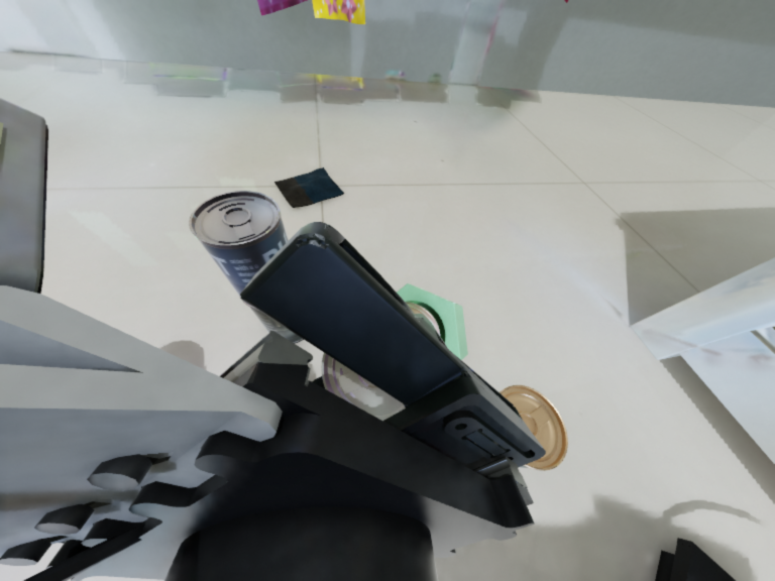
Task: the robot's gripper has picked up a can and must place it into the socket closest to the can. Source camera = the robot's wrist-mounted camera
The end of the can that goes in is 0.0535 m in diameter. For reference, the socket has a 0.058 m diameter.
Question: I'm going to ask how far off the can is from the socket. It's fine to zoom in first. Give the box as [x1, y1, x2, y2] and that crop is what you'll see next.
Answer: [350, 270, 480, 400]
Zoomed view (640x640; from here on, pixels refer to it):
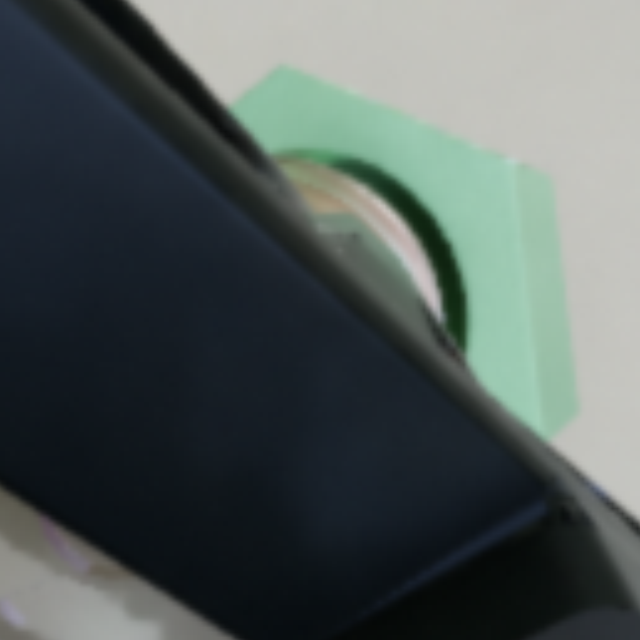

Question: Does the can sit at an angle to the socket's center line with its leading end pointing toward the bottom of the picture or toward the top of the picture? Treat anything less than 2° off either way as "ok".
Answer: Up

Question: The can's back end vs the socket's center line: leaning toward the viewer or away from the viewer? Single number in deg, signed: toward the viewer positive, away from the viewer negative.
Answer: +5

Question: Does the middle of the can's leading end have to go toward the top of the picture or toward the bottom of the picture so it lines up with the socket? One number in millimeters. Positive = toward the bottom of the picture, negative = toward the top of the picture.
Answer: +0.2

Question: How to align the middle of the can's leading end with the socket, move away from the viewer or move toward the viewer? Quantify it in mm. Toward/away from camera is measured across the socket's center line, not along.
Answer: Away, 0.6 mm

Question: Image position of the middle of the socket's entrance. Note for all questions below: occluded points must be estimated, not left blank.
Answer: [301, 314]

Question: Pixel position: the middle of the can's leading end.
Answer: [278, 317]

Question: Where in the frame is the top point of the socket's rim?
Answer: [274, 151]

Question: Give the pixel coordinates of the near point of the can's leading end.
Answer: [438, 288]

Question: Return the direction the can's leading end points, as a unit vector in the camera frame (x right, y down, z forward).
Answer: [0.31, -0.08, 0.95]

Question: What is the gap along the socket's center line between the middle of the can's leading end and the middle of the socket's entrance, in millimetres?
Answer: 12.6 mm

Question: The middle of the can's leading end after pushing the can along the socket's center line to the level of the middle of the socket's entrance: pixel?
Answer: [304, 312]

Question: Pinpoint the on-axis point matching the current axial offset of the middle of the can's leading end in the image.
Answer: [274, 318]
